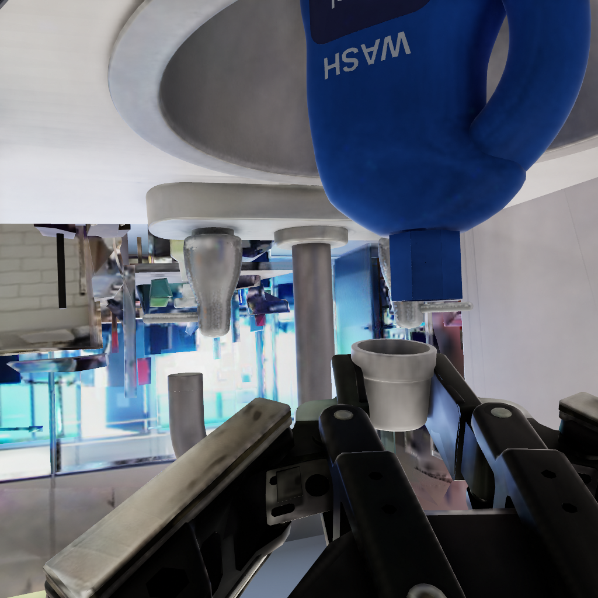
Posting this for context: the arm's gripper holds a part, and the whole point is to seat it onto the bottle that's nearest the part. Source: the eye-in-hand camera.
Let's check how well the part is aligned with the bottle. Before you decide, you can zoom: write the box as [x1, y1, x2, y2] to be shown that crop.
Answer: [290, 250, 500, 460]
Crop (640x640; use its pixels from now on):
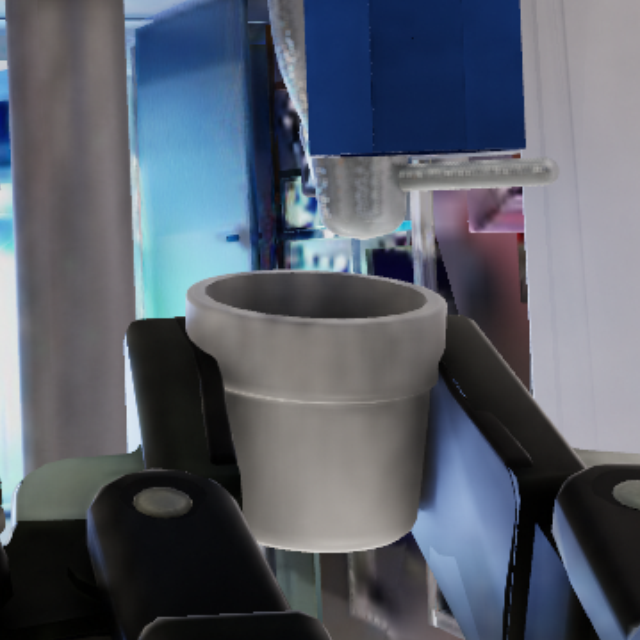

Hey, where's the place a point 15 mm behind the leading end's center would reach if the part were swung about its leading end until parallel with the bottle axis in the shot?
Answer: (321, 446)

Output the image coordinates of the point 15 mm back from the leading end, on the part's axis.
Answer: (310, 440)

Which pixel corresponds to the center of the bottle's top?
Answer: (414, 154)

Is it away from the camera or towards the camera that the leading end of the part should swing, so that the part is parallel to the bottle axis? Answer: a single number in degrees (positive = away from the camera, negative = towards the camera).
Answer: +9

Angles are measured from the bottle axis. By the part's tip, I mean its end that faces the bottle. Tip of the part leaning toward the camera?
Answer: Yes

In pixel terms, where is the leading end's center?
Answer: (314, 293)

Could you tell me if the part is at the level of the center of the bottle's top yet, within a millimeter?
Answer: No

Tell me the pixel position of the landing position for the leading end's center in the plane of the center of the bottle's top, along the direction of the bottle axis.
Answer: (308, 161)

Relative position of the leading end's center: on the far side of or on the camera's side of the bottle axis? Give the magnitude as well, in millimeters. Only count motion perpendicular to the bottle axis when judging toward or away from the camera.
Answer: Hard to tell from this view: somewhere between 3.0 mm to the far side and 20.0 mm to the far side. A closer look or another angle would help.

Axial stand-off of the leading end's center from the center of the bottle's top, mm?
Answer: 13.1 mm
